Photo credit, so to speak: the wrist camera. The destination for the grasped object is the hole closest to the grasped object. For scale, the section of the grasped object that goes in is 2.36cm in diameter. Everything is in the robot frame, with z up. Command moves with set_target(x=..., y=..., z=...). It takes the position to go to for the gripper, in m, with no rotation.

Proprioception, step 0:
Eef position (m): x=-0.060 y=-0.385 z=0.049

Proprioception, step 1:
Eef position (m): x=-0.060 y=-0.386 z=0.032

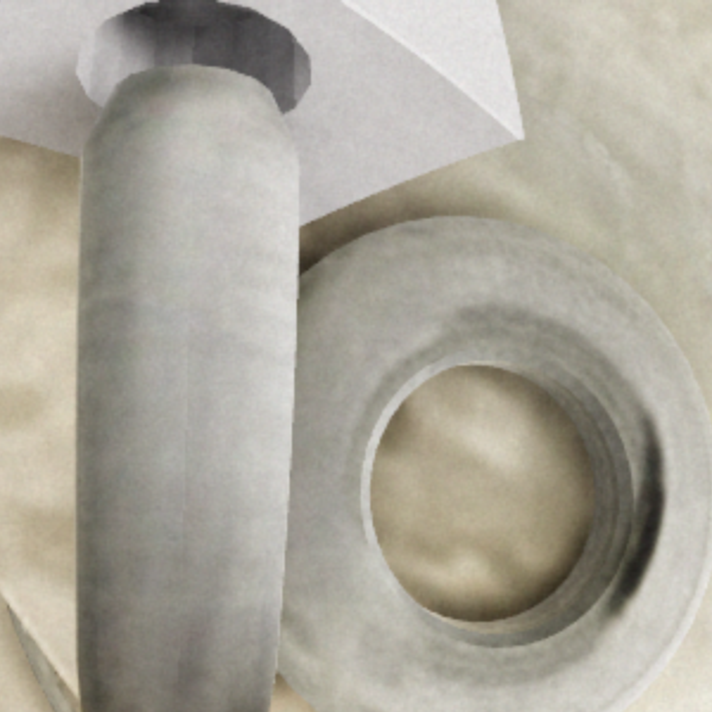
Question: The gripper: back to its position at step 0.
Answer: set_target(x=-0.060, y=-0.385, z=0.049)
